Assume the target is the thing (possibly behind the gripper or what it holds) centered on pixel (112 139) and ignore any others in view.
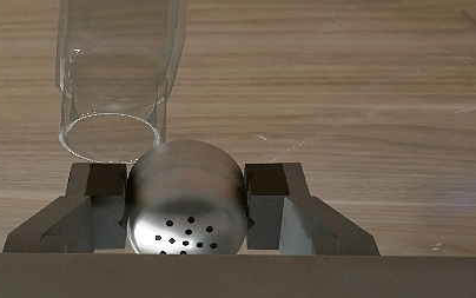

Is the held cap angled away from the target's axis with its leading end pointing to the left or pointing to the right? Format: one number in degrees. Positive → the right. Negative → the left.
1

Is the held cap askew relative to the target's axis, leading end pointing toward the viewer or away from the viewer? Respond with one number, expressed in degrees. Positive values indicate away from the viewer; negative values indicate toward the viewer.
27

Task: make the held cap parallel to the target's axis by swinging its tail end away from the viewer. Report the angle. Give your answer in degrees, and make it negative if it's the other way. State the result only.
27

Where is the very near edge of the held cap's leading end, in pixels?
(189, 139)

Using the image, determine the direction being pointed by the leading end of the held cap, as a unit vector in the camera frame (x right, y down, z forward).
[0.06, -0.55, 0.83]

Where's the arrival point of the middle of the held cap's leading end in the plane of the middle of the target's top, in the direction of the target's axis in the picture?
(185, 149)

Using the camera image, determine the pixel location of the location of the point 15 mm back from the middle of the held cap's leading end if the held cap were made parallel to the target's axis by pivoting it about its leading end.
(185, 240)

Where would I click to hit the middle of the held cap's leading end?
(185, 189)

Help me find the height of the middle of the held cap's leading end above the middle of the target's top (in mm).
13.0 mm

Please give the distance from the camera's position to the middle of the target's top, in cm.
19.4 cm

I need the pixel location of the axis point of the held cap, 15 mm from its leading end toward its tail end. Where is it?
(185, 224)

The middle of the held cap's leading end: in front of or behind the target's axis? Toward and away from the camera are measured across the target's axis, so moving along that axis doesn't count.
behind
